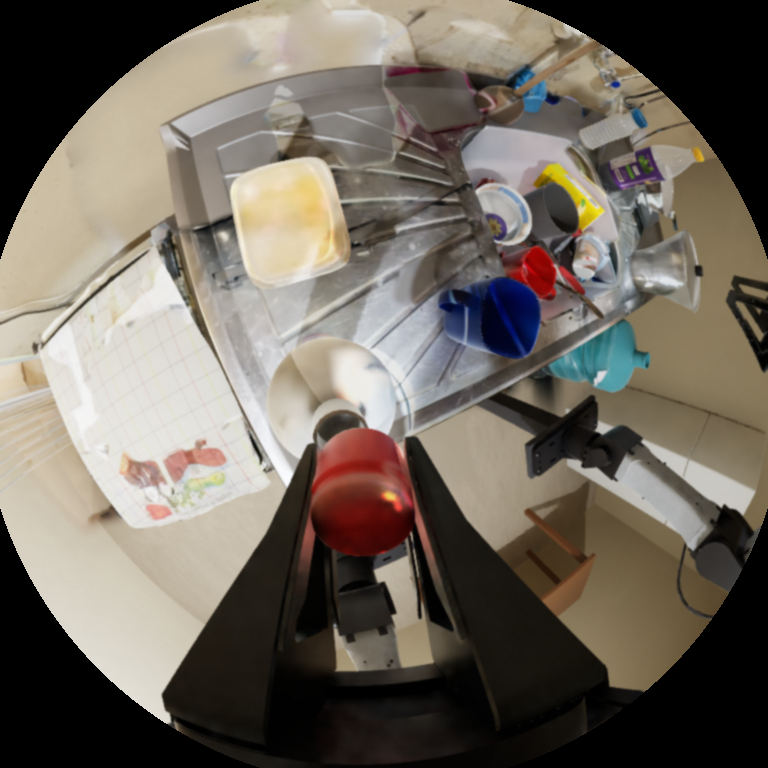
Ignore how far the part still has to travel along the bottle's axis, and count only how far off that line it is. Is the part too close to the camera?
No.

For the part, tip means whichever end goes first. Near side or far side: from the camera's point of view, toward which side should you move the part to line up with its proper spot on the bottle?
Near side

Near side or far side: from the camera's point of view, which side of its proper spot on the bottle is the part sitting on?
Far side

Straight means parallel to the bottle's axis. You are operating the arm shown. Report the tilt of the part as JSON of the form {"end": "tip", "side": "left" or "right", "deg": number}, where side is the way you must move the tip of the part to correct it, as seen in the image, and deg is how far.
{"end": "tip", "side": "left", "deg": 10}

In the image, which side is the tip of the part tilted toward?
Right

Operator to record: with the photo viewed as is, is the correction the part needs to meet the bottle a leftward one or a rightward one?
Leftward
